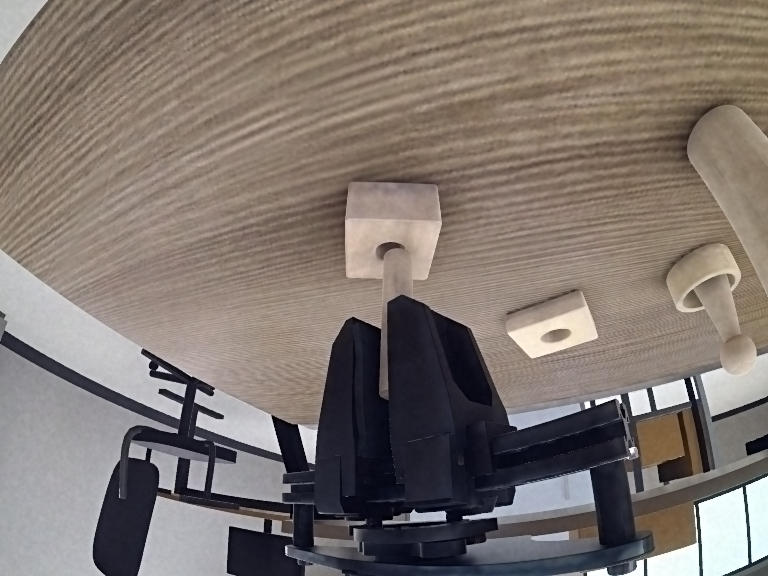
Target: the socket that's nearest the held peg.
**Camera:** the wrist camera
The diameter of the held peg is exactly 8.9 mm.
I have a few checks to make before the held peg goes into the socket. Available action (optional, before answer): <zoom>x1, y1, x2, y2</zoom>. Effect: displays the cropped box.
<zoom>360, 230, 460, 330</zoom>
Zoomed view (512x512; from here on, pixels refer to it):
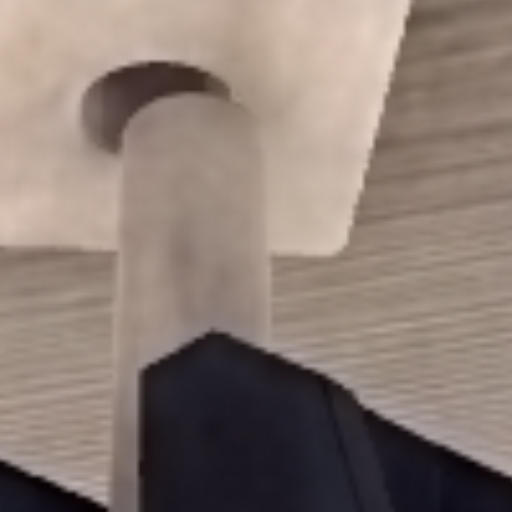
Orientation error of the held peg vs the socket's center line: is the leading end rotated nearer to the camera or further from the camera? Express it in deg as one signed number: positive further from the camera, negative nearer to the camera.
4.4
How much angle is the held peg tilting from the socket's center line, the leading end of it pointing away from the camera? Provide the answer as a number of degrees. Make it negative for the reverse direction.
4.4
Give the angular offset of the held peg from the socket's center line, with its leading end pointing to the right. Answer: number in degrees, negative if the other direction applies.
0.8
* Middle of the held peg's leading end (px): [193, 135]
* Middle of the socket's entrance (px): [158, 116]
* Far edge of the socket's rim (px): [159, 164]
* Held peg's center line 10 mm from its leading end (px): [193, 261]
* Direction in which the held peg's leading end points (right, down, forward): [0.03, -0.79, 0.61]
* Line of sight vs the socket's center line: 51.6°
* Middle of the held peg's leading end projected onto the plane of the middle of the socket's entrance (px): [193, 115]
